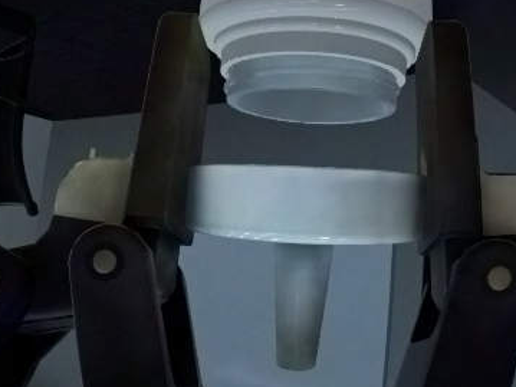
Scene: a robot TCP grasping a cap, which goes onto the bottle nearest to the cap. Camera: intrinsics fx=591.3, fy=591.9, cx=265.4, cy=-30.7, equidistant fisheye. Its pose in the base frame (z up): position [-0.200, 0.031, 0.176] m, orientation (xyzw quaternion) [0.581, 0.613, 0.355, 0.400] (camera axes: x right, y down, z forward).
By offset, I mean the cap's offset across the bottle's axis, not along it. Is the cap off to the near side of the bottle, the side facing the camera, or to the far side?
near
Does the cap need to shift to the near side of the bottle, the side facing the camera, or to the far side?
far
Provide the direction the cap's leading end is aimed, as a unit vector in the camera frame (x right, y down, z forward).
[0.06, -0.92, 0.40]
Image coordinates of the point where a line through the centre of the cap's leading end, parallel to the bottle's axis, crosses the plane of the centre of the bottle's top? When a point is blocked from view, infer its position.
(312, 90)
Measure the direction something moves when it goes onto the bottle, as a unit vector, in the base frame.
[0.00, 0.00, -1.00]
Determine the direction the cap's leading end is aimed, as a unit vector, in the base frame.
[-0.04, -0.02, -1.00]
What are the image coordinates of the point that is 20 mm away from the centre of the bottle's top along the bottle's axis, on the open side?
(304, 208)
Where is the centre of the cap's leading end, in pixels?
(307, 175)
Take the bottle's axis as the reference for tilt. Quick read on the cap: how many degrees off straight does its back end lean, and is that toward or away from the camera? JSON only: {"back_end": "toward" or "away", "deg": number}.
{"back_end": "away", "deg": 2}
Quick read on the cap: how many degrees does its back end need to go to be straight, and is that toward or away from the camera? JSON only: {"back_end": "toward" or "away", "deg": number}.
{"back_end": "toward", "deg": 2}
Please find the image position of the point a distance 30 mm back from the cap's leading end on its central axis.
(297, 347)
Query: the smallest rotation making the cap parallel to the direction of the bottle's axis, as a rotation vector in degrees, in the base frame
[1, -2, 0]
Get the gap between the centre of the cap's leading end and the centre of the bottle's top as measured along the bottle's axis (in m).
0.0150 m
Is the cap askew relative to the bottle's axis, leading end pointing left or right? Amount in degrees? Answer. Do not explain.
Left, 1°
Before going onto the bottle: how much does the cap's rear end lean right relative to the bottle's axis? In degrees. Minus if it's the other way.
1
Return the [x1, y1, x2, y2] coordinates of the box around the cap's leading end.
[188, 163, 426, 182]
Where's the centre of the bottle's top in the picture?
(311, 108)
